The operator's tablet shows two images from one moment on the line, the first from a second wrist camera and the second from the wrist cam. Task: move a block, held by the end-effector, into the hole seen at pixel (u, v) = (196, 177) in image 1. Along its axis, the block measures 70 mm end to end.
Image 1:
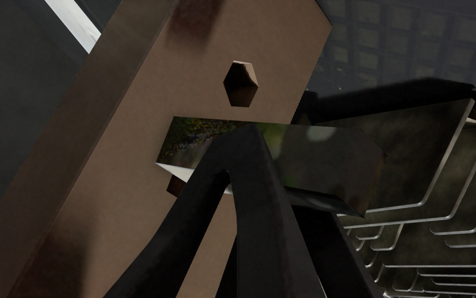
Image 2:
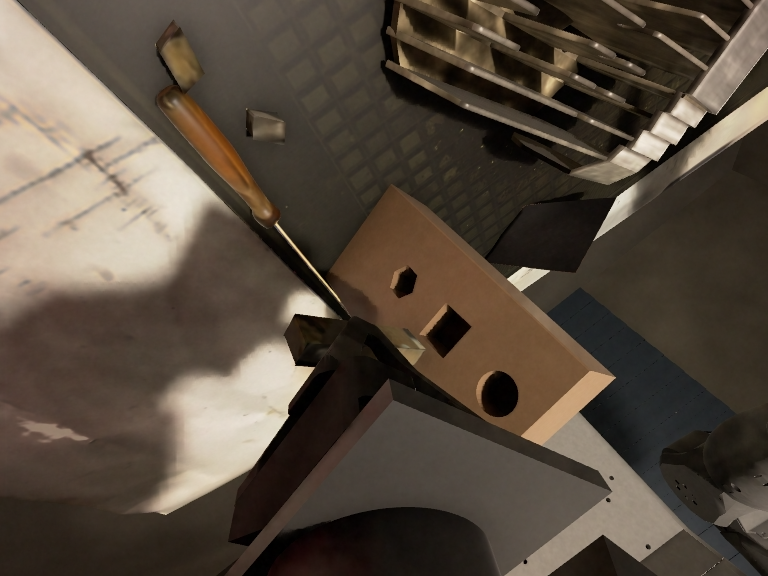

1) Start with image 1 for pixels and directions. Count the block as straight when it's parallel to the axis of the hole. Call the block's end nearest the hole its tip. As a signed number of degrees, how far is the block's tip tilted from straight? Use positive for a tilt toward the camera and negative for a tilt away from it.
-3.8°

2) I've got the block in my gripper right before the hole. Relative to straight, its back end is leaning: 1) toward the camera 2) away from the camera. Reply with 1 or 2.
1

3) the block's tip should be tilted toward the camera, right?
yes

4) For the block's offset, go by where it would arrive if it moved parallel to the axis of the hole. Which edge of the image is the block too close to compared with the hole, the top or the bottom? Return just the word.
top

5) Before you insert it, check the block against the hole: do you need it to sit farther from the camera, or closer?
Farther

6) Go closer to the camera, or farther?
Farther.

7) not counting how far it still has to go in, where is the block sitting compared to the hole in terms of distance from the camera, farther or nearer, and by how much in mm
nearer, 18 mm

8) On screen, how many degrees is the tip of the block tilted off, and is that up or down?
2.1°, down
